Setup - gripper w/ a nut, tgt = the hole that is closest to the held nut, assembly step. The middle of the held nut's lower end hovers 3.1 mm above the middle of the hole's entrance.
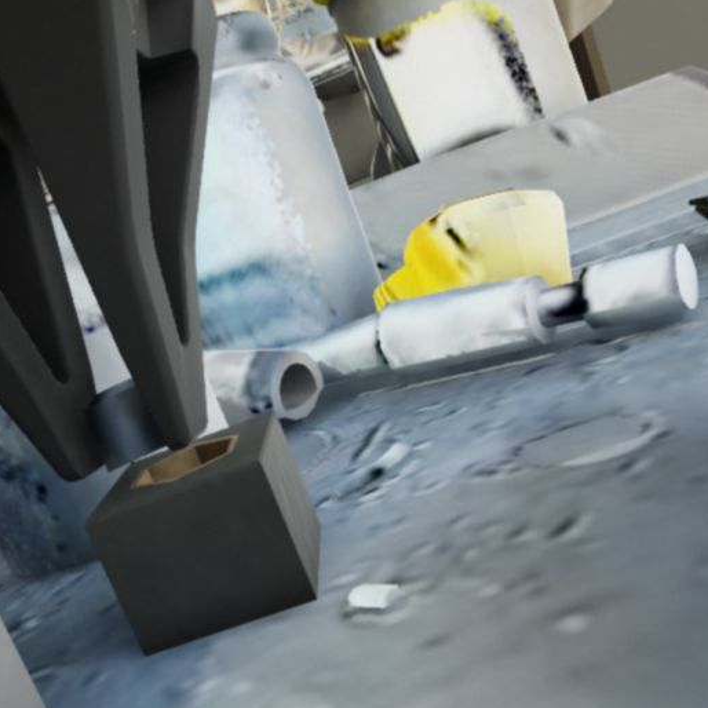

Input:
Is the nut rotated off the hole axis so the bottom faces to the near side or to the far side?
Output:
Near side
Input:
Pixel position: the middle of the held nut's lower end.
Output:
(154, 451)
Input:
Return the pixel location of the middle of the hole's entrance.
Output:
(185, 461)
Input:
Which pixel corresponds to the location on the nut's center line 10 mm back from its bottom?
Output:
(129, 397)
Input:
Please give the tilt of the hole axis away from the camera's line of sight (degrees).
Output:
78
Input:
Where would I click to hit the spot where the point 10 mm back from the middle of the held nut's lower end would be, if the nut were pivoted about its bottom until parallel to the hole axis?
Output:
(130, 397)
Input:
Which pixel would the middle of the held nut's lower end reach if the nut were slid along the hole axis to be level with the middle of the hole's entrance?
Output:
(161, 467)
